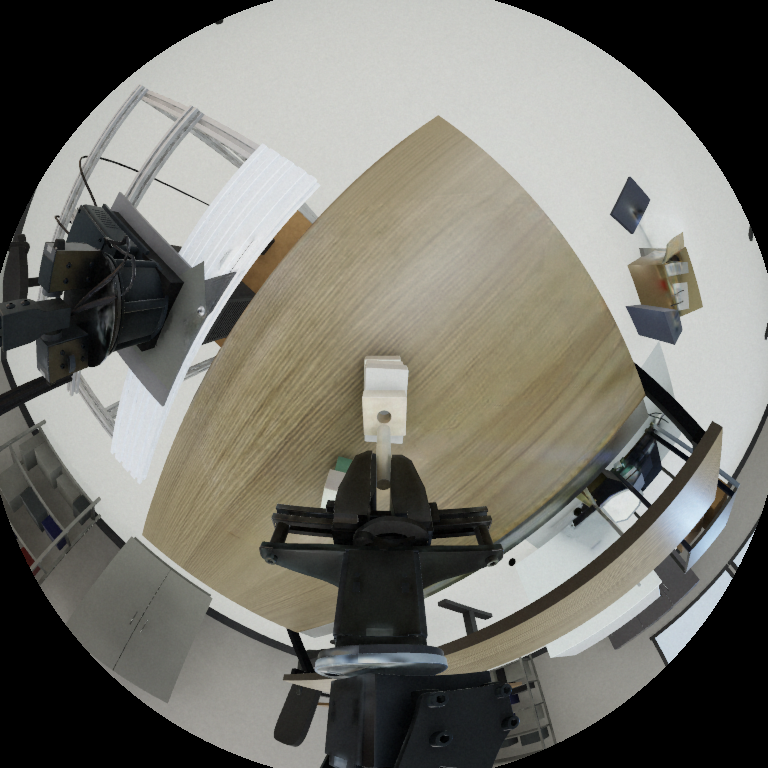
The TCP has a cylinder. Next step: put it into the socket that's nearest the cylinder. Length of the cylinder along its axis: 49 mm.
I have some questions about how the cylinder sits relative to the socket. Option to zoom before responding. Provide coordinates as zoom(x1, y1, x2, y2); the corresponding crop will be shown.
zoom(310, 380, 410, 480)
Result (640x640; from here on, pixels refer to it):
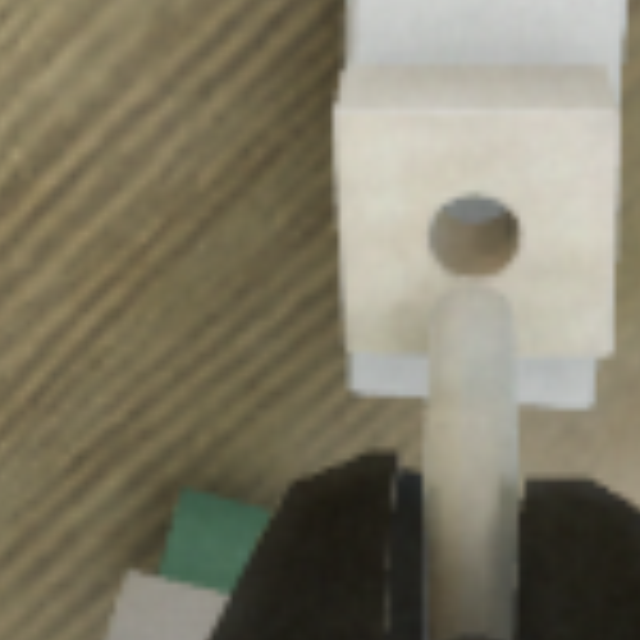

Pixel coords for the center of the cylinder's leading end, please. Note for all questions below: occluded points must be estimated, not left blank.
(472, 317)

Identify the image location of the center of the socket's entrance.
(474, 237)

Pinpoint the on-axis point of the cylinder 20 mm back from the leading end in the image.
(471, 443)

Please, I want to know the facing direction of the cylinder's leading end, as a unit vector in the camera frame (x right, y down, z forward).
[0.00, -0.46, 0.89]

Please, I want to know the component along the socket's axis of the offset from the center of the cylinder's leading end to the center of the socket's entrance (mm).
9.1

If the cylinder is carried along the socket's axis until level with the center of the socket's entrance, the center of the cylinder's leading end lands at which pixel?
(472, 279)

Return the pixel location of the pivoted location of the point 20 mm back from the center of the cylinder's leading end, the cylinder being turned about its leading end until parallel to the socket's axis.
(471, 414)

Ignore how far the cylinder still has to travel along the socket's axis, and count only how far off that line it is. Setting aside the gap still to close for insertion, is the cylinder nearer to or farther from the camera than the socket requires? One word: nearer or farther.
farther

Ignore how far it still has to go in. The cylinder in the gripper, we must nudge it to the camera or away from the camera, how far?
To the camera, 4.9 mm.

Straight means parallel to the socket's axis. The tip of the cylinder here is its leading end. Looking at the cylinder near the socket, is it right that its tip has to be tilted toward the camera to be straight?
No
